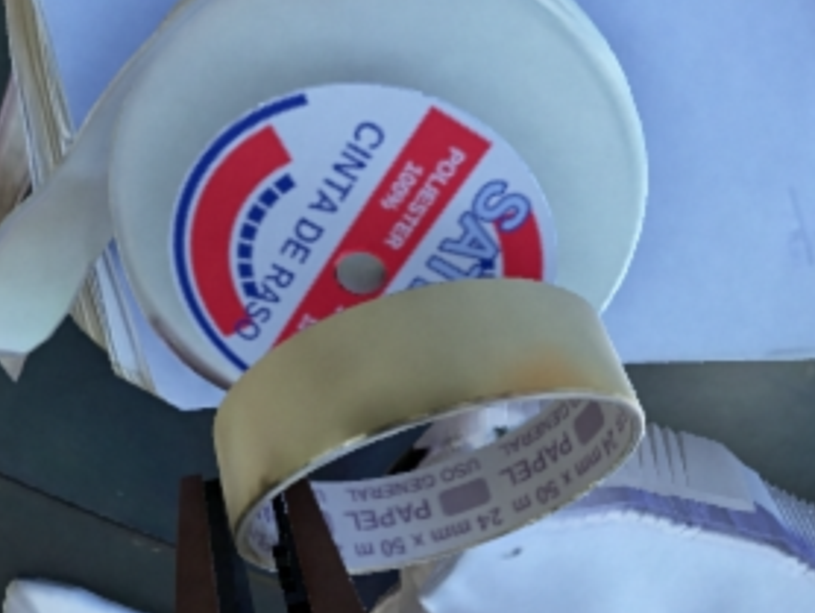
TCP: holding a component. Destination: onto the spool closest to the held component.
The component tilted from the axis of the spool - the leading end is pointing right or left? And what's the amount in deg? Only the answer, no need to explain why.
left, 18°

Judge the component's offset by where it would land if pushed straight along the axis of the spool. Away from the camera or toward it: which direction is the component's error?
Away from the camera.

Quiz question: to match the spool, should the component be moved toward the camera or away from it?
Toward it

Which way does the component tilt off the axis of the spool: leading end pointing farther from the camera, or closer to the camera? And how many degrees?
closer, 21°

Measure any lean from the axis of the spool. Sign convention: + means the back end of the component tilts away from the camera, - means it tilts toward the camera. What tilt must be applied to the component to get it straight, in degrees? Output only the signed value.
-21

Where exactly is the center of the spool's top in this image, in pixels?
(361, 273)

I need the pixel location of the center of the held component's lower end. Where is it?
(414, 400)

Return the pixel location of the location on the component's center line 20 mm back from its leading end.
(442, 492)

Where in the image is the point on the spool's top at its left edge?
(165, 262)

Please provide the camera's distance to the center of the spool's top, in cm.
16.5 cm

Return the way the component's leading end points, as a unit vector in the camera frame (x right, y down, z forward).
[-0.27, -0.82, 0.51]

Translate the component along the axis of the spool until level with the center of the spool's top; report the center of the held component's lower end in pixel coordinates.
(415, 345)

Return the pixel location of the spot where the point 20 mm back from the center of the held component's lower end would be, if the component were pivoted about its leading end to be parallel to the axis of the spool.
(412, 474)
